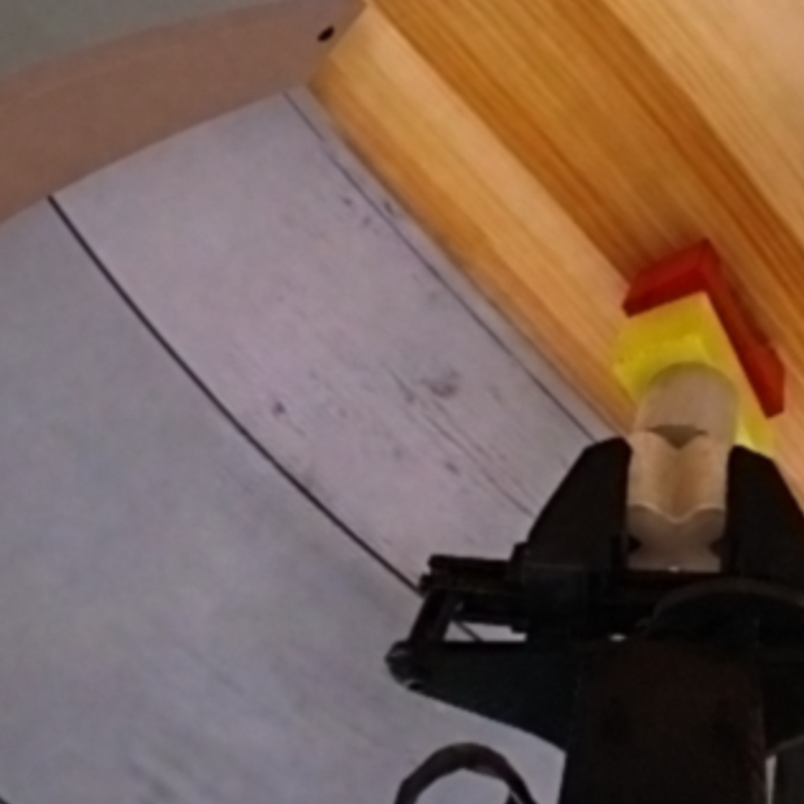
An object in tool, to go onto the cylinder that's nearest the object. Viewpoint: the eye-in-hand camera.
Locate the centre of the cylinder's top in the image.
[678, 467]

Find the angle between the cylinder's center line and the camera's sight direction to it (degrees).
41.0

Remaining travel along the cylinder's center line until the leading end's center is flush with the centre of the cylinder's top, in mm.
4.1 mm

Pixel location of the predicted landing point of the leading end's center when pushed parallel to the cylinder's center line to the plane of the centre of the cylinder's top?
[679, 462]

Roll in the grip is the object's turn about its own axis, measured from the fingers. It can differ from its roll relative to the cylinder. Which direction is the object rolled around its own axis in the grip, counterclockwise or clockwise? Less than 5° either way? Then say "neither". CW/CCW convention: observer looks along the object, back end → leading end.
neither

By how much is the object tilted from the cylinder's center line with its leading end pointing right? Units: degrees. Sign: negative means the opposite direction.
-6.9

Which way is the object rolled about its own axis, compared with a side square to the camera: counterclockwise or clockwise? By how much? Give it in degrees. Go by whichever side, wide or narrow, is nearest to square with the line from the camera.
0.3° counterclockwise

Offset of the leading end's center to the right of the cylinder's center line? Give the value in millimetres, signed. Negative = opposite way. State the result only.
0.1

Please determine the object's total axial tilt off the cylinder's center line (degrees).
6.9
